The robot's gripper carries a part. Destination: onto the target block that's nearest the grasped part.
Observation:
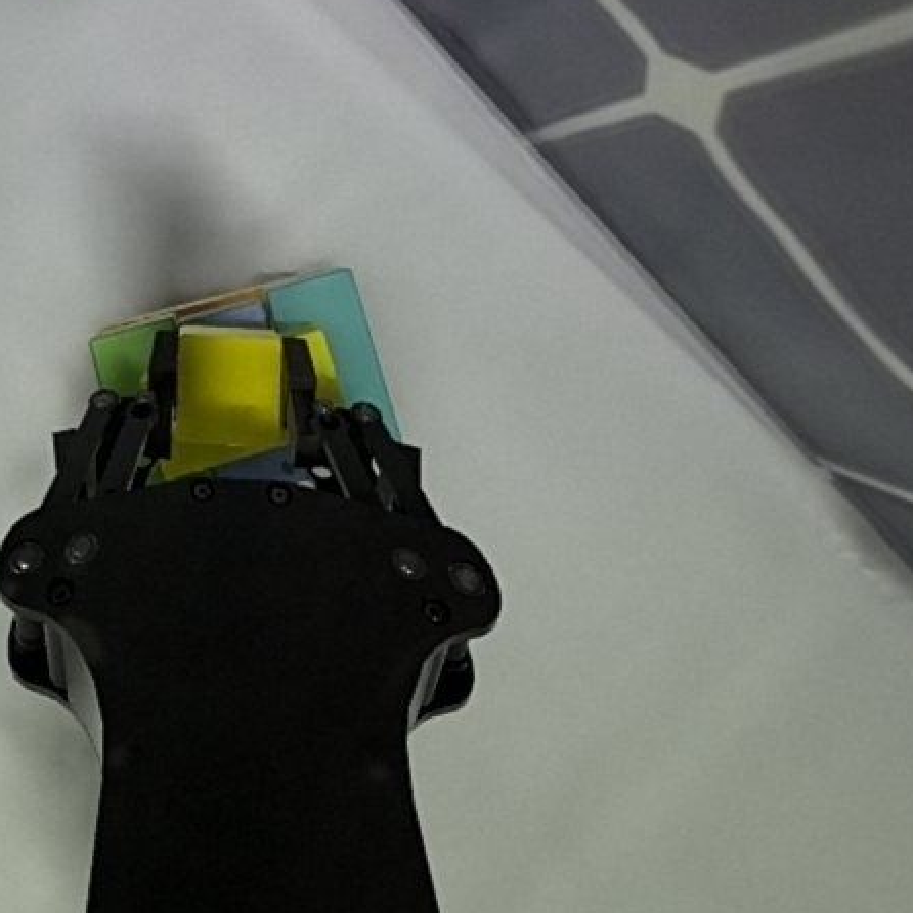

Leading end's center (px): [226, 377]
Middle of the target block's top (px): [244, 403]
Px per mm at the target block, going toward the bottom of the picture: 3.3
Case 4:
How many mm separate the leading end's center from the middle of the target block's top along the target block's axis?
Hard to tell when looking along the axis: about 0 to 7 mm. A look from the side would help.
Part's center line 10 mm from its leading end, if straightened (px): [228, 385]
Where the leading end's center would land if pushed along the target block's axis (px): [226, 375]
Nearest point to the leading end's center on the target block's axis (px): [245, 406]
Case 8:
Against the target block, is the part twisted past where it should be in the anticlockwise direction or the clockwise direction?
clockwise
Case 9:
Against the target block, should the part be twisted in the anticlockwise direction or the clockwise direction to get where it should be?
anticlockwise
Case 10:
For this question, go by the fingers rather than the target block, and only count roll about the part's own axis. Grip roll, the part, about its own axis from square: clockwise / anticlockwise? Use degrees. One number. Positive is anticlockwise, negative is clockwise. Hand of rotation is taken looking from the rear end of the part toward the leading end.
-1
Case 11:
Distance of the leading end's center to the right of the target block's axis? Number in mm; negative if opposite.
-5.7
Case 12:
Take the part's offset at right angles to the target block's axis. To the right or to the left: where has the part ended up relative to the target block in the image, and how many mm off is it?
To the left, 5.7 mm
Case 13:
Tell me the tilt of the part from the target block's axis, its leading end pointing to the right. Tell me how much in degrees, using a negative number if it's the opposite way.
0
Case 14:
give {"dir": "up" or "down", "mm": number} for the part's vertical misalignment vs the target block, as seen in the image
{"dir": "up", "mm": 8.4}
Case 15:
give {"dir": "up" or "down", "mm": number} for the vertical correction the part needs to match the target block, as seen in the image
{"dir": "down", "mm": 8.4}
